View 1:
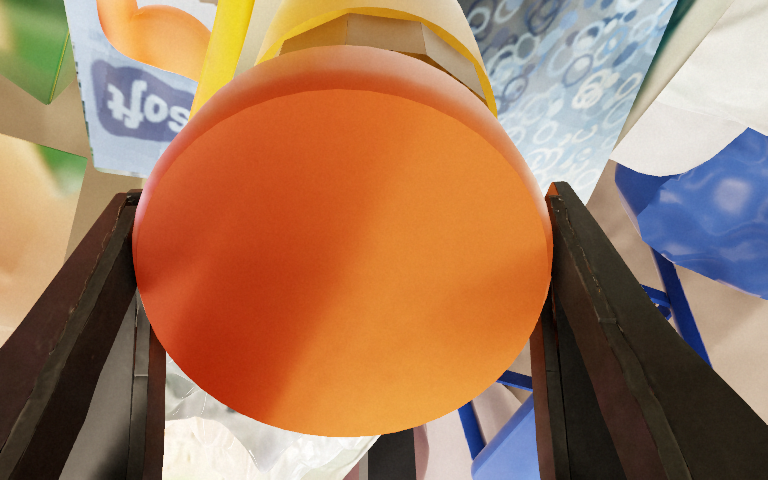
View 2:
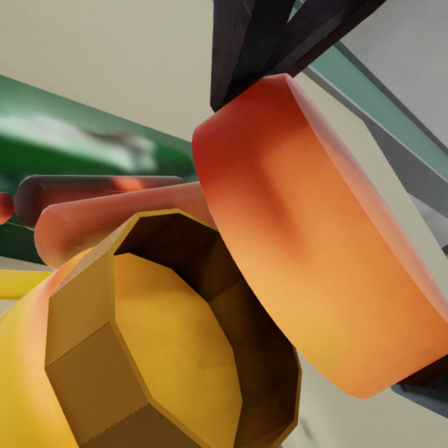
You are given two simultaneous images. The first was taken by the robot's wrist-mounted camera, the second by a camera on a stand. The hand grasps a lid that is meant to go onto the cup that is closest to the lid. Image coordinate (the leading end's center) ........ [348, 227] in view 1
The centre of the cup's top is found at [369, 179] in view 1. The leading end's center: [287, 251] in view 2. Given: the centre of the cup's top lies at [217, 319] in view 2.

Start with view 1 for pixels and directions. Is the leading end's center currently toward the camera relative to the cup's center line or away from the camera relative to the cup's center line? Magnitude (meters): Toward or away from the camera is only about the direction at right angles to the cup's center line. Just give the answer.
Toward, 0.0033 m
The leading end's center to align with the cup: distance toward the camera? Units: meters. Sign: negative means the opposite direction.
-0.0033
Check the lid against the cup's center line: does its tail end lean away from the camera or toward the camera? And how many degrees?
Toward, 10°
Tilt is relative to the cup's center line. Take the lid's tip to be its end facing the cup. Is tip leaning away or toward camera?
away
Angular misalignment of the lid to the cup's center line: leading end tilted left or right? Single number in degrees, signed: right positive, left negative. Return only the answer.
-1
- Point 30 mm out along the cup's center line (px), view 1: [368, 261]
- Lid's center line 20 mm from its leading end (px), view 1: [346, 280]
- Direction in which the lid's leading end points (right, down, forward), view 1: [-0.04, -0.47, 0.88]
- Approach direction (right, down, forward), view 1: [-0.01, -0.61, 0.79]
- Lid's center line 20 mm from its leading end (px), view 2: [360, 204]
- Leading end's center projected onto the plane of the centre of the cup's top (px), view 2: [215, 300]
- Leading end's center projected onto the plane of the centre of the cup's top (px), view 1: [351, 166]
